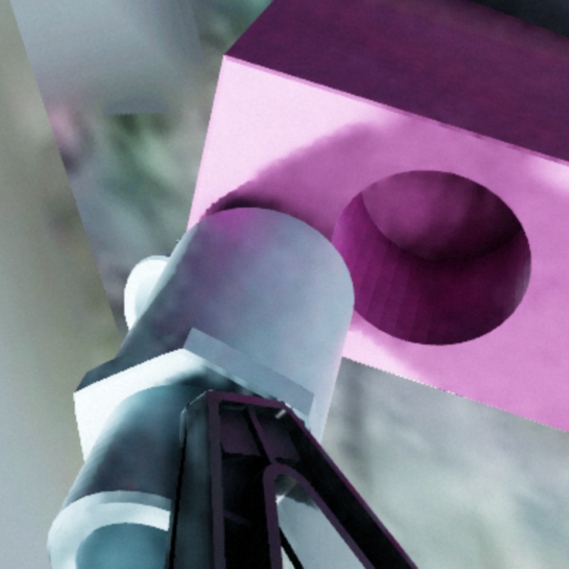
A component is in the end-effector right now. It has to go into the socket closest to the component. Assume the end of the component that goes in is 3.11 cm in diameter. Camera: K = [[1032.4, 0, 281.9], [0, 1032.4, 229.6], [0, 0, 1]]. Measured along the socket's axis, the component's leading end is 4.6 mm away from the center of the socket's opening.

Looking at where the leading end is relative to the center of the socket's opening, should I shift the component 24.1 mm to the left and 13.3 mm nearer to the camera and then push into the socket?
Not yet. That move goes the wrong way. Tilt the component's back end 2.7° to the left, pivoting on its leading end. Move the component 24.1 mm to the right and 13.3 mm nearer to the camera. Then slide it straight in.
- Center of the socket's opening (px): x=428, y=261
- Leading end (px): x=260, y=288
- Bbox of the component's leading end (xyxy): [170, 206, 353, 364]
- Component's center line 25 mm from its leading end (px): x=223, y=383
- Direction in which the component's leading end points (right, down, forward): [0.20, -0.50, 0.84]
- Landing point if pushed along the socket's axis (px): x=267, y=275
